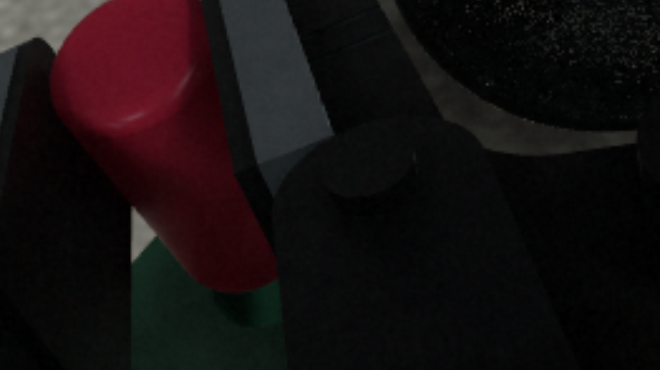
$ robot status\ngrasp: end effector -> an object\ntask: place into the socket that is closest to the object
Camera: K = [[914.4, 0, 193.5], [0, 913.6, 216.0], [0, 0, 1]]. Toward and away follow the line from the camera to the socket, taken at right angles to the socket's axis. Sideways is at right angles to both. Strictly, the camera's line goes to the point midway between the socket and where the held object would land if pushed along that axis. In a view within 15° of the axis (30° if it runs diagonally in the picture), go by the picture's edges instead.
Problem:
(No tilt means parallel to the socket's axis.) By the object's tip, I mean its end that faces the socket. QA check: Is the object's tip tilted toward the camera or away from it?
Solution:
The tip is tilted 14° away from the camera.

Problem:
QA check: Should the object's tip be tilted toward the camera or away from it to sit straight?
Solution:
The tip should be tilted 14° toward the camera.

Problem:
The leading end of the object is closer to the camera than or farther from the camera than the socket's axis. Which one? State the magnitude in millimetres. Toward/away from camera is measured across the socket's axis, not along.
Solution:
1.7 mm farther

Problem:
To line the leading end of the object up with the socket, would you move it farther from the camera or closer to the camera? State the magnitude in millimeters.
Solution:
1.7 mm closer

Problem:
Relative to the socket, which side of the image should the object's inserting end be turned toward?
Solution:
Right

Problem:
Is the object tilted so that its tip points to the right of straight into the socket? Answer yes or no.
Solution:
no
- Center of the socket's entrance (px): [275, 263]
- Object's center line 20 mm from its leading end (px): [185, 140]
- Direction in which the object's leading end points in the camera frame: [0.38, 0.51, 0.78]
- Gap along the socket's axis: 5.2 mm
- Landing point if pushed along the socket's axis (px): [269, 256]
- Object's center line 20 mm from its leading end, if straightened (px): [154, 128]
